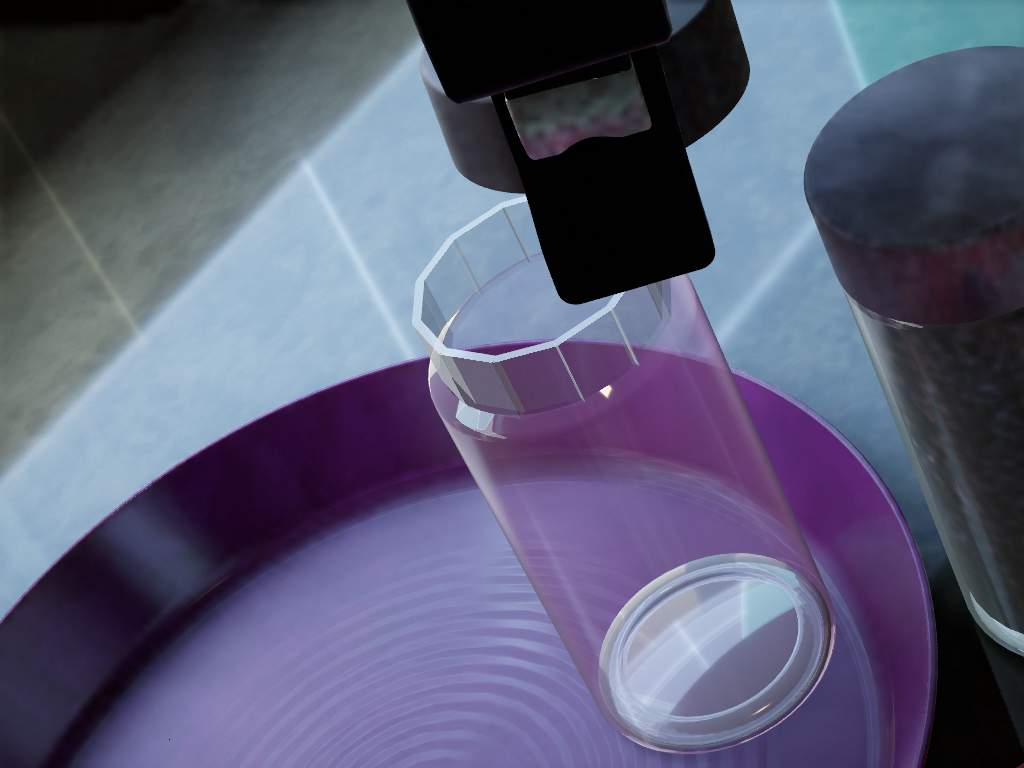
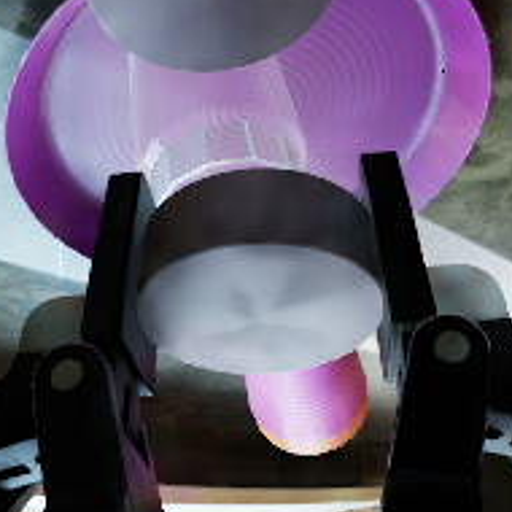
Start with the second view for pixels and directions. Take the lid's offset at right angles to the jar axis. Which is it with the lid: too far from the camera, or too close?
Too close to the camera, 19.5 mm.
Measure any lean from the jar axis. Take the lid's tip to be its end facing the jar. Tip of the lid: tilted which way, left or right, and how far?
9° to the right
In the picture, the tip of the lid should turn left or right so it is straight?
left
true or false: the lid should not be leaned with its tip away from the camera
true
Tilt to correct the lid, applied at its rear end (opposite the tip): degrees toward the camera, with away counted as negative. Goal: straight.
-4°
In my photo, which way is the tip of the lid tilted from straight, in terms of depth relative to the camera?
Away from the camera
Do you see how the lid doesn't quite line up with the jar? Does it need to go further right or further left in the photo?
It needs to go further left.
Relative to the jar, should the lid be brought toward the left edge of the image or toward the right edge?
It should be brought toward the left edge.
